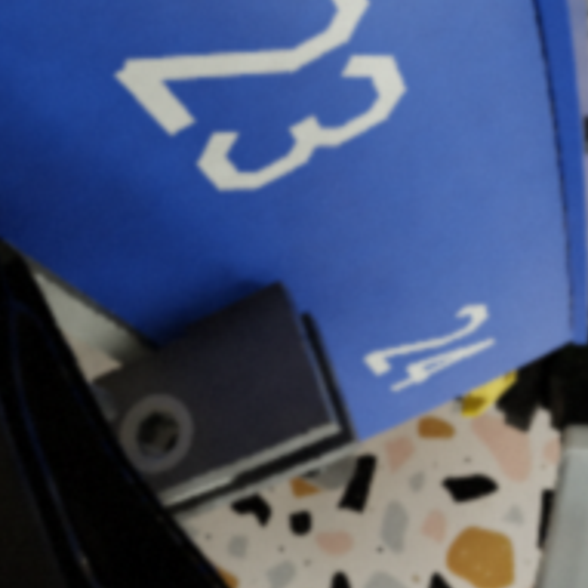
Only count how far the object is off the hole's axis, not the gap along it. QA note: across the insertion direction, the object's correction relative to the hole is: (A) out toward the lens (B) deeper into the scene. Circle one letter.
A

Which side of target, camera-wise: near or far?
Far.

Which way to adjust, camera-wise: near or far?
Near.
